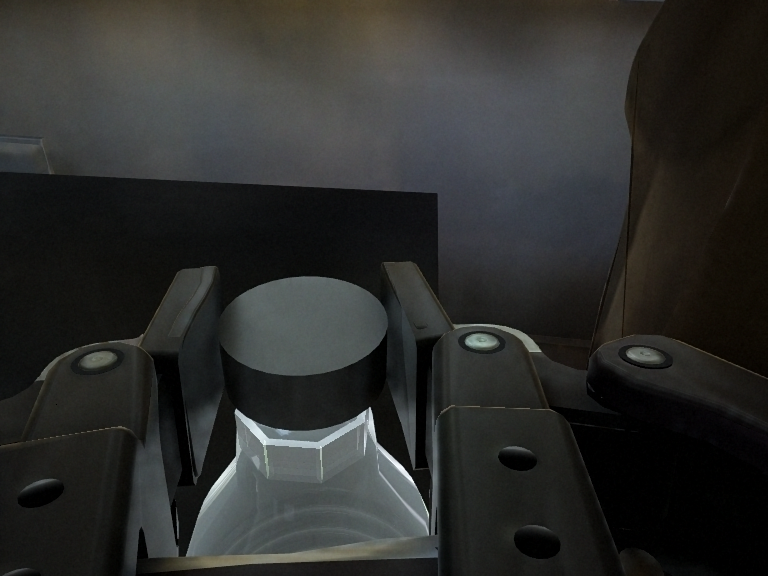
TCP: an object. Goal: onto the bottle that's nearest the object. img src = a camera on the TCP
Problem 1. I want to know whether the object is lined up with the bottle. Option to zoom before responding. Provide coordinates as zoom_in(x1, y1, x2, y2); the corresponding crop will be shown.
zoom_in(150, 270, 390, 510)
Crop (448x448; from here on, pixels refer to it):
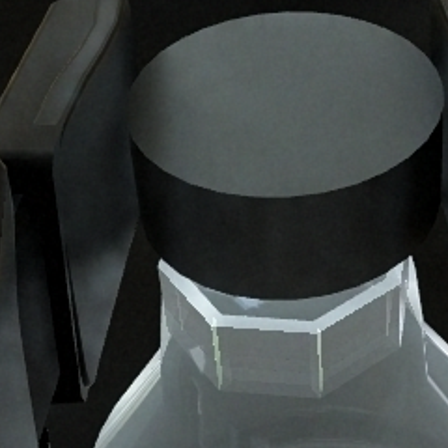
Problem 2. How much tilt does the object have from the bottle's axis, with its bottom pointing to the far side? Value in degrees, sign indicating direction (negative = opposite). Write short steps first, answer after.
If it were straight, the object would be seen about 49° from end-on
It's seen about 50° from end-on
Its tail end leans 50 - 49 = 1° to the far side, so its bottom points to the near side
Answer: -1
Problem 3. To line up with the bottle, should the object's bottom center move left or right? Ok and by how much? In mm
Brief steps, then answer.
Bottom at (292, 192), bottle at (287, 239)
Gap along the axis ≈ 1.9 mm
Pushed straight on, it lands at (293, 206)
Its miss has a component of 7.9 px right
Scale that way ≈ 10.22 px/mm
Offset = 7.9 / 10.22 = 0.8 mm
Answer: 0.8 mm left
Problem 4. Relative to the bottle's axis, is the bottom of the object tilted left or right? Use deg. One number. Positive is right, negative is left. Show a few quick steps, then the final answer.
Bottom at (292, 192)
10 mm back along its center line: (287, 111)
If it were straight, that would be at (287, 112)
The difference has a component of 0.2 px right
At about 10.63 px/mm, that's 0.2 / 10.63 = 0.0 mm
Its tail end leans asin(0.0 / 10) = 0° that way
Answer: 0
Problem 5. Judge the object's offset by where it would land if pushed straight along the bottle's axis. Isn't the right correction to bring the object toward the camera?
Yes
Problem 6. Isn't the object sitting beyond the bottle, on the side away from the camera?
Yes
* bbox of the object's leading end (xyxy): [140, 104, 440, 300]
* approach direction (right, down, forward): [-0.02, 0.83, 0.55]
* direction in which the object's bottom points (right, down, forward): [-0.02, 0.84, 0.54]
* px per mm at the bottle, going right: 10.4
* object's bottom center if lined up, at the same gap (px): (286, 225)
